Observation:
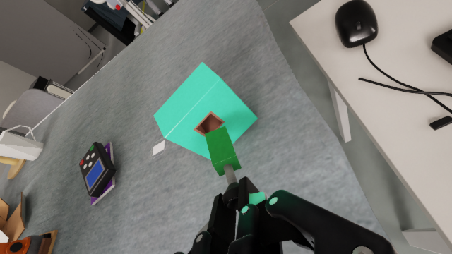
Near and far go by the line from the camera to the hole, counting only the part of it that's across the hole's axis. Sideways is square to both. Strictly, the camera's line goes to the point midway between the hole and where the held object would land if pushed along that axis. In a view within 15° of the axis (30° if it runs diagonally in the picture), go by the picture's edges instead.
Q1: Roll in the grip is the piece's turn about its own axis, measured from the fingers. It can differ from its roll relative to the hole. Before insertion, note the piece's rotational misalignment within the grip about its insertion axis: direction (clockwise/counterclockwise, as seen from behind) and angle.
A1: Clockwise, 20.1°
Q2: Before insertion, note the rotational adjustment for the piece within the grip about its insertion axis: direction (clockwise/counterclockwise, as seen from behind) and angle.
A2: Counterclockwise, 20.1°
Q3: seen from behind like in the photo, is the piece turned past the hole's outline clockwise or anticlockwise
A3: clockwise
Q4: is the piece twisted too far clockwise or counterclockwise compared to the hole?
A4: clockwise
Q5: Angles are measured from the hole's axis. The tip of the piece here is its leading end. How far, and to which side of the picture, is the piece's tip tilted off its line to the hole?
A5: 14.7° to the right
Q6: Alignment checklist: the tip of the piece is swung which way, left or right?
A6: right
